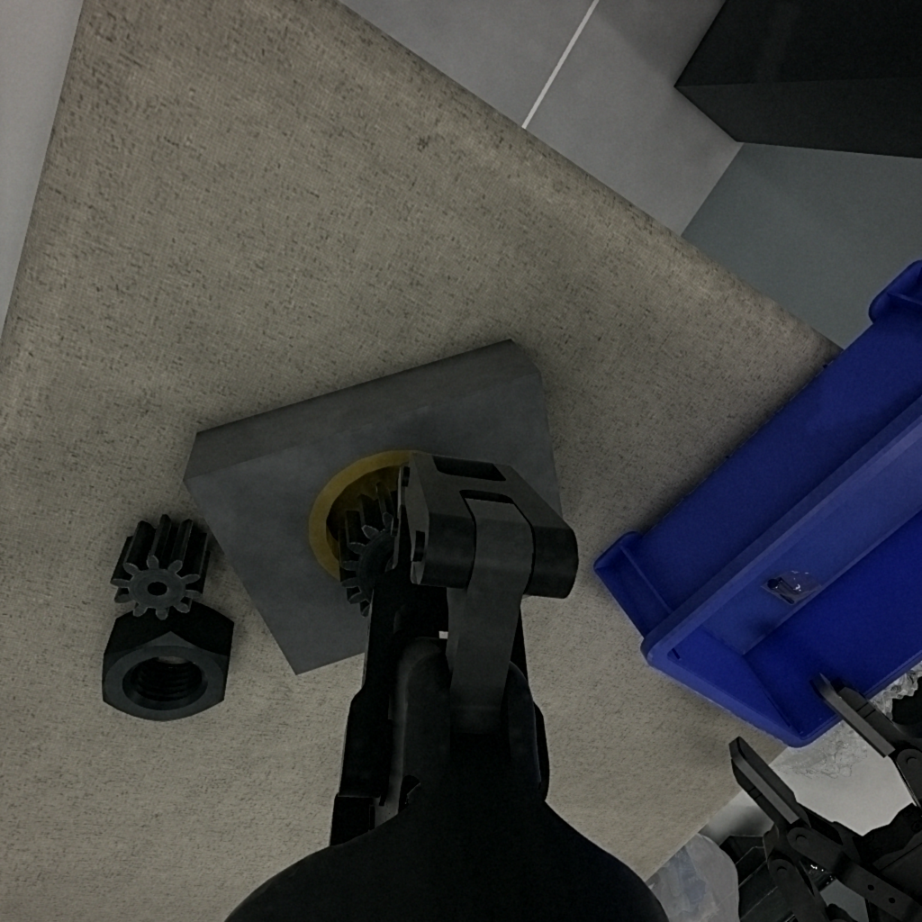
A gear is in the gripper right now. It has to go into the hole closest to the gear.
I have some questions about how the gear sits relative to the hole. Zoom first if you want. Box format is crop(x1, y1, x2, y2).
crop(250, 360, 560, 670)
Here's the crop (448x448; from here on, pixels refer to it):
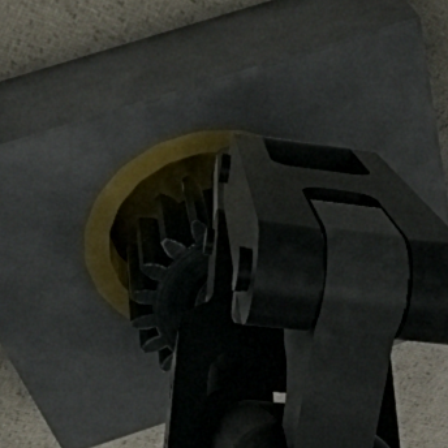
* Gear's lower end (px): (229, 254)
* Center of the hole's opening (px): (213, 239)
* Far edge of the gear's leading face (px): (248, 332)
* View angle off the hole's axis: 37 degrees
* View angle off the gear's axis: 35 degrees
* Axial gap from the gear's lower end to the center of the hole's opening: 3 mm
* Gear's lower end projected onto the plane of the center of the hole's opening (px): (227, 246)
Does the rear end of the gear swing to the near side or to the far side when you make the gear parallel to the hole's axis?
Far side
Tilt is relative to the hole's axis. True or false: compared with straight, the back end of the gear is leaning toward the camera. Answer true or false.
true
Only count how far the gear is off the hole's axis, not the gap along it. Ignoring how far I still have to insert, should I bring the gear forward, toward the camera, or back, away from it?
I should bring it forward.
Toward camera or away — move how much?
3 mm toward the camera.
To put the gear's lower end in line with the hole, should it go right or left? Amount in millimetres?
3 mm left
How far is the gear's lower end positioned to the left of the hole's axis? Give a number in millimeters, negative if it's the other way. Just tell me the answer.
-3
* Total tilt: 4 degrees
